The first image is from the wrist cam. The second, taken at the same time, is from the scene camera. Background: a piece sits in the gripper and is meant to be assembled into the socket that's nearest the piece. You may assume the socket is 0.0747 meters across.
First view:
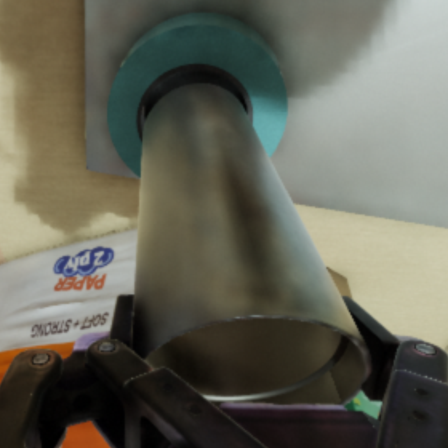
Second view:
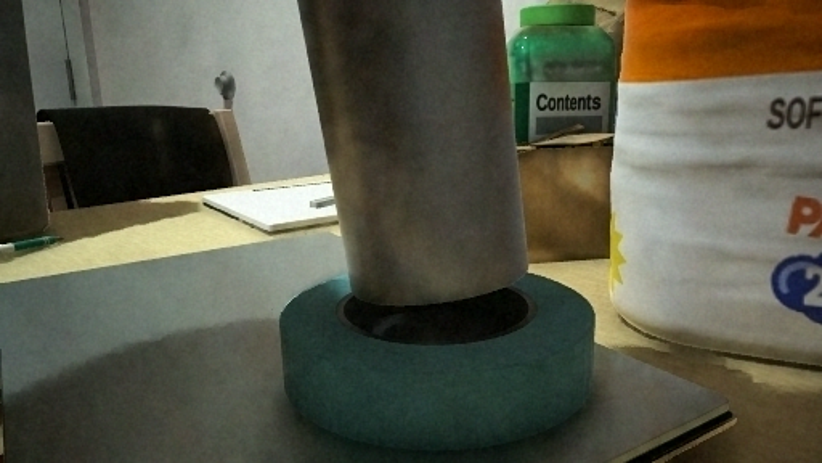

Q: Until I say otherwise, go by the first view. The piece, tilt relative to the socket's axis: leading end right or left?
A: Left
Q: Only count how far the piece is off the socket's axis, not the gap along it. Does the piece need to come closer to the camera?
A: Yes.
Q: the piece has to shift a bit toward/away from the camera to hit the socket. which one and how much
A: toward, 4.0 mm
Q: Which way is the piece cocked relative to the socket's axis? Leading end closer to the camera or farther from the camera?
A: Farther
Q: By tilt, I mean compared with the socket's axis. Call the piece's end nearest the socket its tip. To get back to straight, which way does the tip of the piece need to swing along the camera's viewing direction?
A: Toward the camera
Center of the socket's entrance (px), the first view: [193, 123]
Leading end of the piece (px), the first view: [194, 135]
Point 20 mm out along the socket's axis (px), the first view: [191, 138]
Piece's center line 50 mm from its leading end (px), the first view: [202, 173]
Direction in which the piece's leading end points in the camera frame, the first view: [0.03, -0.68, 0.73]
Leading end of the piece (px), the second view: [439, 280]
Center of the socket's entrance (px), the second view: [435, 304]
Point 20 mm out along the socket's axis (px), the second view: [434, 257]
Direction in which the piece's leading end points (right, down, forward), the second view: [0.15, 0.98, 0.15]
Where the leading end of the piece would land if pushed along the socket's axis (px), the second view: [440, 301]
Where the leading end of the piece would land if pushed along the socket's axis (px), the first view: [195, 129]
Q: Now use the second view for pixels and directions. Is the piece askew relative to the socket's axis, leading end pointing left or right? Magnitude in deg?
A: Right, 7°
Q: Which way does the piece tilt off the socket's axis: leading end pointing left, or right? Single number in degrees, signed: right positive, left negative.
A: 7
